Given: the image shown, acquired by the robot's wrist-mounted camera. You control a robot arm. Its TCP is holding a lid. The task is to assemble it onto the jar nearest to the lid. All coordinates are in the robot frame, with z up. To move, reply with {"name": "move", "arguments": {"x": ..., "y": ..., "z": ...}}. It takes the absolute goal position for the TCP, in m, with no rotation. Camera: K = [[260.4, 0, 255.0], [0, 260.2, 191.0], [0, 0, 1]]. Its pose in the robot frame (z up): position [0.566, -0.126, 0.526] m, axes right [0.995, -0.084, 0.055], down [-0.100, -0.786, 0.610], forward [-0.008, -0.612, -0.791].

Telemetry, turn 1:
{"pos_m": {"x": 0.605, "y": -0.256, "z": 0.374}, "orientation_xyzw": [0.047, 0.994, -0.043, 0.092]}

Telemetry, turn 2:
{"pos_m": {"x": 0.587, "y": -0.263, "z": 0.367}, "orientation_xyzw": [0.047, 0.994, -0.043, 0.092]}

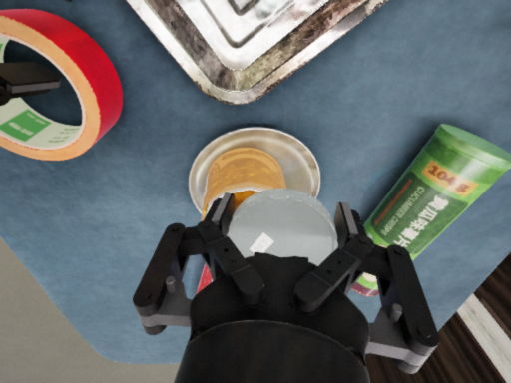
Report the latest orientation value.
[0.047, 0.994, -0.043, 0.092]
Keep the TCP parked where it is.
{"name": "move", "arguments": {"x": 0.587, "y": -0.263, "z": 0.367}}
